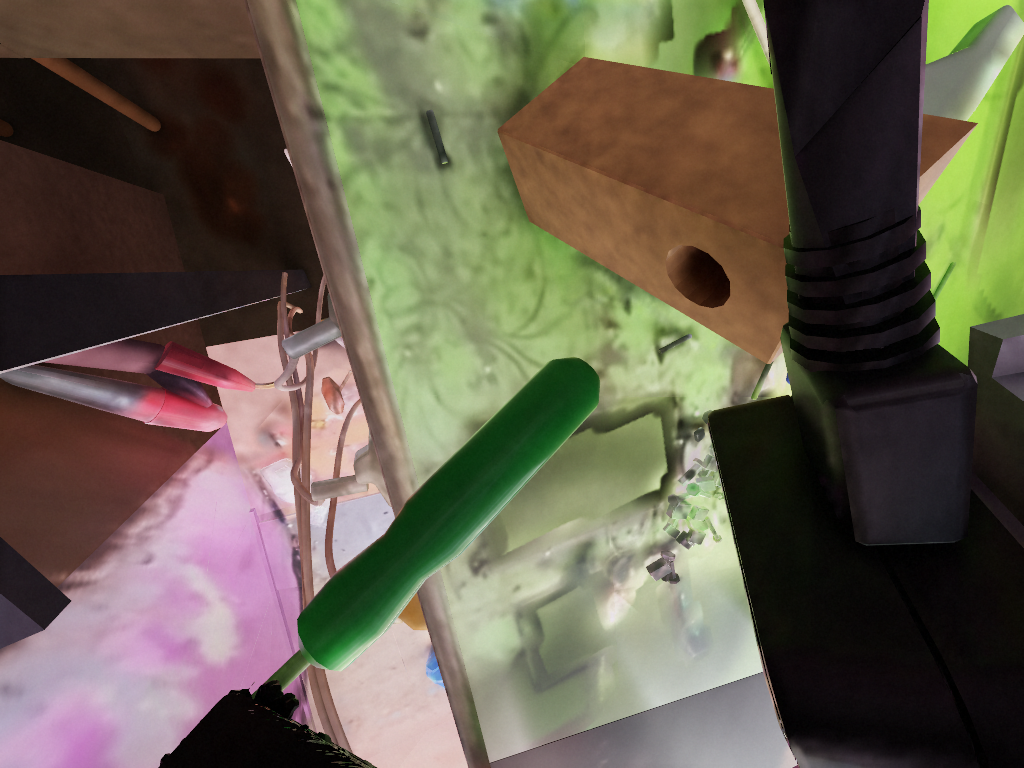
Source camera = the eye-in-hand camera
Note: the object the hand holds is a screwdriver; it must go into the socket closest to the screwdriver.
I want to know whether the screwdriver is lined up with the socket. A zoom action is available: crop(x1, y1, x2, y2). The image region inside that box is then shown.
crop(480, 200, 880, 600)
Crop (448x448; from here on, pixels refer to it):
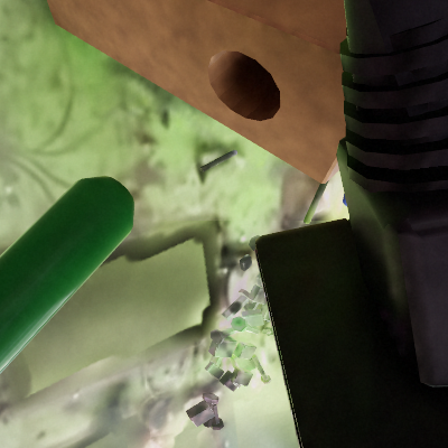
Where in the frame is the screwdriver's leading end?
[117, 192]
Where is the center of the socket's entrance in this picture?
[241, 87]
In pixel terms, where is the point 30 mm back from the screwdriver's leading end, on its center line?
[25, 284]
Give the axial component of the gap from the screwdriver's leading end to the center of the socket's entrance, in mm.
34 mm
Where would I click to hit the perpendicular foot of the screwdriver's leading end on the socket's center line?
[127, 190]
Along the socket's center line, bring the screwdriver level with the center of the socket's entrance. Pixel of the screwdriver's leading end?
[221, 97]
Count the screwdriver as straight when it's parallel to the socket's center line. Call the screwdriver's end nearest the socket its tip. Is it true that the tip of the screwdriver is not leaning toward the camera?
Yes
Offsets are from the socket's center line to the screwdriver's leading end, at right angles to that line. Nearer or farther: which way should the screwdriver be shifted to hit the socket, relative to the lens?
Nearer
